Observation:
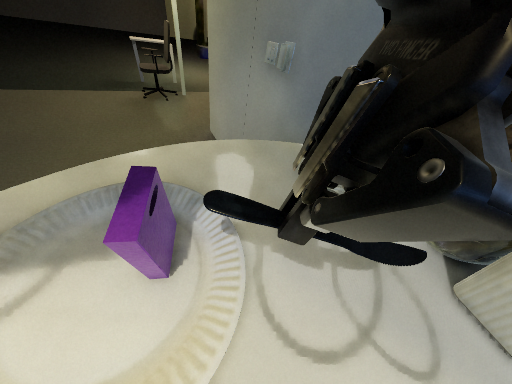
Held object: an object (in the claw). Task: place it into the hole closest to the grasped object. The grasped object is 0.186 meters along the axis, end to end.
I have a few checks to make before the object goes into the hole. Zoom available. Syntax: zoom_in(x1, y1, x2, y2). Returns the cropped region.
zoom_in(120, 100, 300, 280)
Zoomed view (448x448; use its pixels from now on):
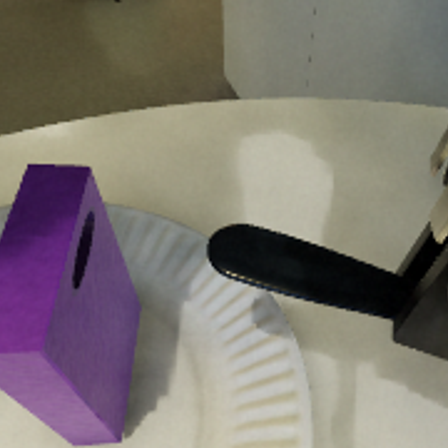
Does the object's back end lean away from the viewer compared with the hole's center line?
No
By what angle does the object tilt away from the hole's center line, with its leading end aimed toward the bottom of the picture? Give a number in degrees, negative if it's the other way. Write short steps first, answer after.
Leading end at (208, 241)
50 mm back along its center line: (372, 288)
If it were straight, that would be at (374, 242)
The difference has a component of 45.9 px toward the bottom of the picture
At about 3.27 px/mm, that's 45.9 / 3.27 = 14.0 mm
Its back end leans asin(14.0 / 50) = 16° that way, so its leading end points toward the top of the picture
Answer: -16
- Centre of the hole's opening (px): (84, 248)
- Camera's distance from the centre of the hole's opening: 14.5 cm
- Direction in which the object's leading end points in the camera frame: [-0.96, -0.29, -0.08]
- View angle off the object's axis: 80°
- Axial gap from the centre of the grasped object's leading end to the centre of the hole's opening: 32.9 mm
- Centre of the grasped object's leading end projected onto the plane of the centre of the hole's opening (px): (85, 241)
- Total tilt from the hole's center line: 17°
